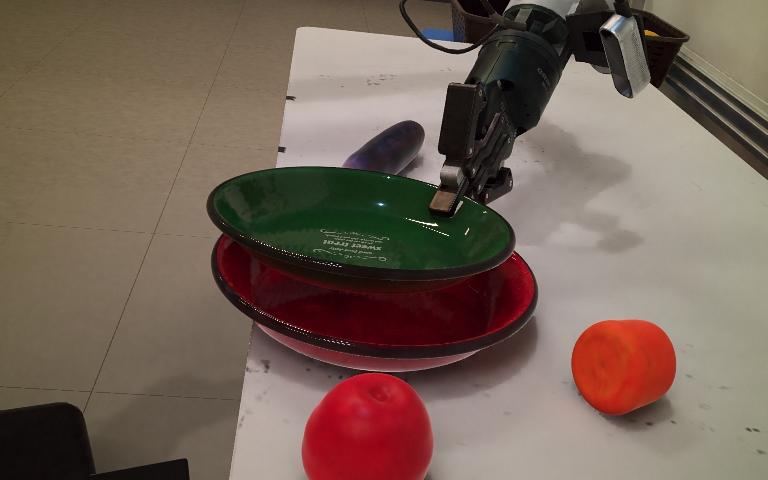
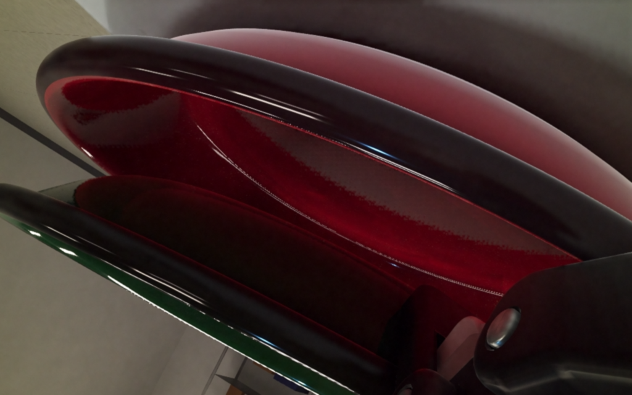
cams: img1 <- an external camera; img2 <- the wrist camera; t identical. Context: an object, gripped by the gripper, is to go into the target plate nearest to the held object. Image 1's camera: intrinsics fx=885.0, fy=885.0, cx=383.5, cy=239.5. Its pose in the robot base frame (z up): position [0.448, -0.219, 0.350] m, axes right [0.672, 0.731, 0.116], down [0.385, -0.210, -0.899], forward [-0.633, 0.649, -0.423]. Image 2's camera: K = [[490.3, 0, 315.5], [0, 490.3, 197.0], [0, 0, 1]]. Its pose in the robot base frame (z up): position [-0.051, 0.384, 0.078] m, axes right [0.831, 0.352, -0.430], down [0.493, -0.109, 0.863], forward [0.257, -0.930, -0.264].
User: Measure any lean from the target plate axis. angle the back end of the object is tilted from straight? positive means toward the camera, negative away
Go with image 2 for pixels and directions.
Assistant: +5°
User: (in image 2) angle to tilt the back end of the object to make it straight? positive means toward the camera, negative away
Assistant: -5°
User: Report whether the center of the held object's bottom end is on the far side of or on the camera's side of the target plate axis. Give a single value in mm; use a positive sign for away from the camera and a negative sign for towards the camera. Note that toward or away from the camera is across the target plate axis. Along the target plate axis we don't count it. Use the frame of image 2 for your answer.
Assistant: 11.6
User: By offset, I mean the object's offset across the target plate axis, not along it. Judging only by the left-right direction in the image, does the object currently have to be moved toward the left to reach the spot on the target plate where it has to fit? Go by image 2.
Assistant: No
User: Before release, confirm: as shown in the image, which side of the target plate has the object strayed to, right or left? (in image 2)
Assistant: Left
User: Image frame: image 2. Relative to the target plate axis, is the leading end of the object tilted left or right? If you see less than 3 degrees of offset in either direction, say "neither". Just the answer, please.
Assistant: neither
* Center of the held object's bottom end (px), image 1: (358, 250)
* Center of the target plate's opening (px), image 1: (377, 261)
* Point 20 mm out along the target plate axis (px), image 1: (380, 238)
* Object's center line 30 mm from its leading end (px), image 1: (363, 213)
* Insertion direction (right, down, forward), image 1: [-0.12, 0.90, 0.42]
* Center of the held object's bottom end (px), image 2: (313, 293)
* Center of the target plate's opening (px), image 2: (352, 278)
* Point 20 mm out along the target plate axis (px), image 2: (330, 327)
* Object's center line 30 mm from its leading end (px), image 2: (278, 363)
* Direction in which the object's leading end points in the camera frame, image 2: [0.45, -0.83, 0.34]
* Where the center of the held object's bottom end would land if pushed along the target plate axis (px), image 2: (324, 269)
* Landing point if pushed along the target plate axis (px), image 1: (357, 262)
